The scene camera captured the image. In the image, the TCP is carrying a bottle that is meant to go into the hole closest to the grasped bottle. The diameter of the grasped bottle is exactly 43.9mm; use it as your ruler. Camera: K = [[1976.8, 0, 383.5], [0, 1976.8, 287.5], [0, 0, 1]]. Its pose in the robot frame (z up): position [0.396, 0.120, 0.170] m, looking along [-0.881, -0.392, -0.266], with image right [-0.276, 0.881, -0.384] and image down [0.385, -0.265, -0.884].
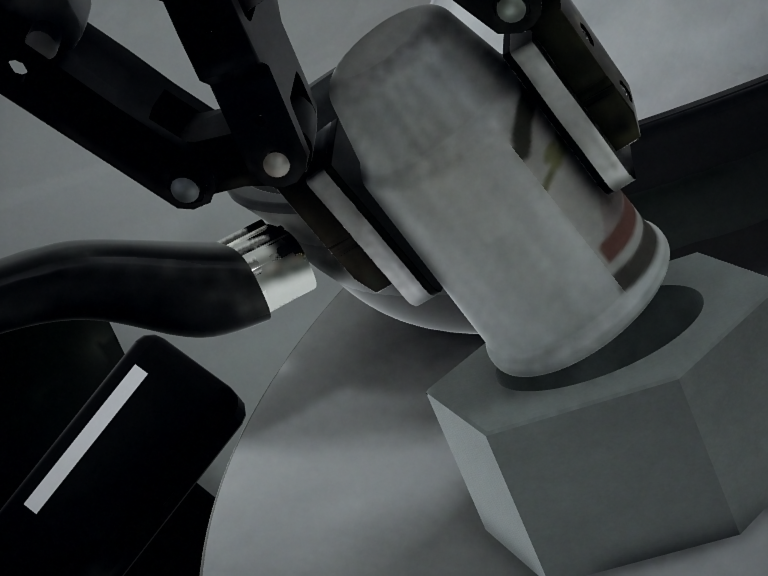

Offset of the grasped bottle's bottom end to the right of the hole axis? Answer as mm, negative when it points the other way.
-0.6

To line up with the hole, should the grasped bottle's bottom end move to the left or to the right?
Right

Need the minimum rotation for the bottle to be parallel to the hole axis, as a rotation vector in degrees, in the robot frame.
[-10, -14, 0]

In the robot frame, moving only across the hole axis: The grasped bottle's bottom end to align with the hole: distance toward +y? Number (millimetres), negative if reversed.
+1.2

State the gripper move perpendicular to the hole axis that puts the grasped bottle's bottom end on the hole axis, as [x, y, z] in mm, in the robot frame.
[1.6, 1.2, 0.0]

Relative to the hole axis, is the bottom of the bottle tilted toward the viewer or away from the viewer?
Away

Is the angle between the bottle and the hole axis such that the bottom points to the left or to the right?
Right

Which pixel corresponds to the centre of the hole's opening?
(598, 336)

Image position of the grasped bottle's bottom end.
(581, 303)

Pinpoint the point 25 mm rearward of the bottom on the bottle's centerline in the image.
(513, 215)

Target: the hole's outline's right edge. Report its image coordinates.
(702, 295)

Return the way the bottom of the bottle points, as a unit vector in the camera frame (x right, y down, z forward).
[0.59, 0.71, 0.39]

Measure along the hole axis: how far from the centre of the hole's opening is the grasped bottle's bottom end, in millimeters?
7.5 mm

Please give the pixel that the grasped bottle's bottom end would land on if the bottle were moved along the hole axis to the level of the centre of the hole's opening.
(594, 334)
